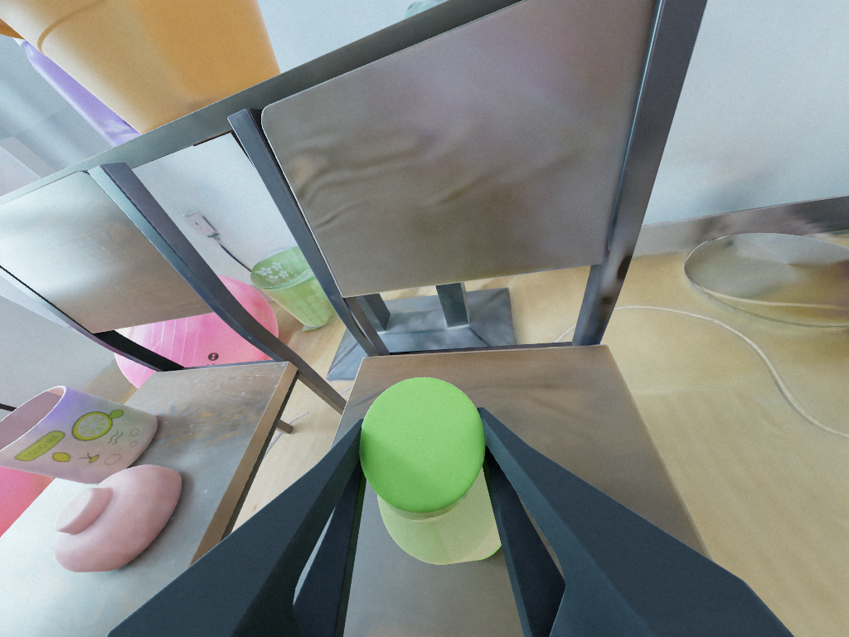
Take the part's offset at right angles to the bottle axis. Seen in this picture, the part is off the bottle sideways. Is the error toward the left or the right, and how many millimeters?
Toward the right, 4.5 mm

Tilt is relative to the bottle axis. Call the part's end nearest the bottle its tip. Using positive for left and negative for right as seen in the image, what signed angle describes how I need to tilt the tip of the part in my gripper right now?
-12°

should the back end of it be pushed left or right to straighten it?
left

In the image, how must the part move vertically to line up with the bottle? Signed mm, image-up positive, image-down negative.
-3.5 mm

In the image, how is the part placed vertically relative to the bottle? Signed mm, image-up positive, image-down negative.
+3.5 mm

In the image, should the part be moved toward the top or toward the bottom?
Bottom
